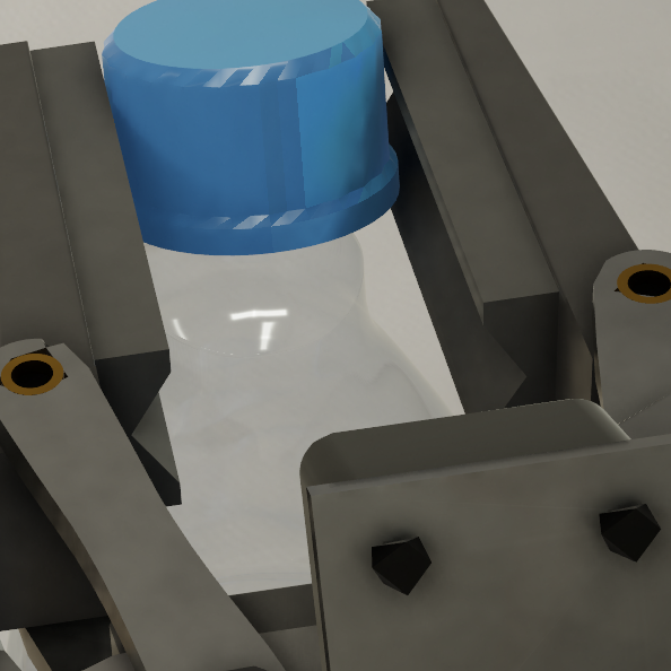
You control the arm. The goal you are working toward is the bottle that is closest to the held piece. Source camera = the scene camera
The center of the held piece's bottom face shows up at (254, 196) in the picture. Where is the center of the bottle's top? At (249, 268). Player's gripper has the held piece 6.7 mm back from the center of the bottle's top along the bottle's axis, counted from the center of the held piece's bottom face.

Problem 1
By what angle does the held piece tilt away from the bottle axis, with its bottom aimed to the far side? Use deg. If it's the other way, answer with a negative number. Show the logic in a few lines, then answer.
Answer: Bottom at (254, 196)
20 mm back along its center line: (240, 30)
If it were straight, that would be at (244, 66)
The difference has a component of 45.6 px to the far side
At about 6.11 px/mm, that's 45.6 / 6.11 = 7.5 mm
Its rear end leans asin(7.5 / 20) = 22° that way, so its bottom points to the near side
Answer: -22
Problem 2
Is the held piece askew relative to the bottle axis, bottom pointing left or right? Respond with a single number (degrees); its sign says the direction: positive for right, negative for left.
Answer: 0
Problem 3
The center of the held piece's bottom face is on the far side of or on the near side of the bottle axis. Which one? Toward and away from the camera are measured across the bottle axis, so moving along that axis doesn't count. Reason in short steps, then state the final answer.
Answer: Bottom at (254, 196), bottle at (249, 268)
Gap along the axis ≈ 6.7 mm
Pushed straight on, it lands at (257, 237)
Its miss has a component of 30.3 px to the far side
Scale that way ≈ 6.27 px/mm
Offset = 30.3 / 6.27 = 4.8 mm
Answer: Far side
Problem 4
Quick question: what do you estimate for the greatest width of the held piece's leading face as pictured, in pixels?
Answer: 289
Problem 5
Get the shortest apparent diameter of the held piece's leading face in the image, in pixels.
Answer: 112
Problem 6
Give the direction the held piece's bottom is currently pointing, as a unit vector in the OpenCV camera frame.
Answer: [0.12, 0.90, 0.41]
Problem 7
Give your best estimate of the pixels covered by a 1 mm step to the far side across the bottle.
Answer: 6.3
